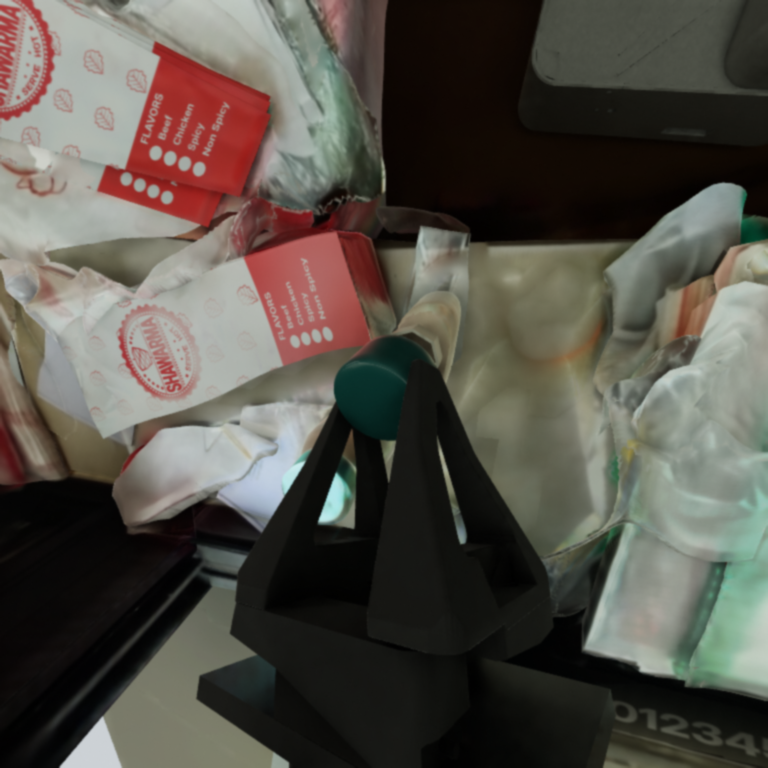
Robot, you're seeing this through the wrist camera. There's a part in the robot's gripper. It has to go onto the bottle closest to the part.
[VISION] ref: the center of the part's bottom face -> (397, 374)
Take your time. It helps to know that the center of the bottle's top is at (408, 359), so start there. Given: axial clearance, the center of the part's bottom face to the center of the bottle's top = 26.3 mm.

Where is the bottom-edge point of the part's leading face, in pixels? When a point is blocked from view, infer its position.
(400, 410)
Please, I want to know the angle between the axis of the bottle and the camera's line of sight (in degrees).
17°
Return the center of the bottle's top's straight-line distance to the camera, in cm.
16.3 cm
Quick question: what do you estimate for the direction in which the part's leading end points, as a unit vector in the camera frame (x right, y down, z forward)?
[0.41, -0.50, 0.76]
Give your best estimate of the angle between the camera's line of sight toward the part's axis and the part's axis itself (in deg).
38°
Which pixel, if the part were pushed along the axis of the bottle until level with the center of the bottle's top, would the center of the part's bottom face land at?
(408, 360)
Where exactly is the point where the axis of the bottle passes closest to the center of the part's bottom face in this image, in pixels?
(396, 374)
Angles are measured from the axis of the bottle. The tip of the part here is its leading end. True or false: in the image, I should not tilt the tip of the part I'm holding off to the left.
False
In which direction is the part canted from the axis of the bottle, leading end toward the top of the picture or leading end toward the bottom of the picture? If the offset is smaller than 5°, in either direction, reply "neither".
Up
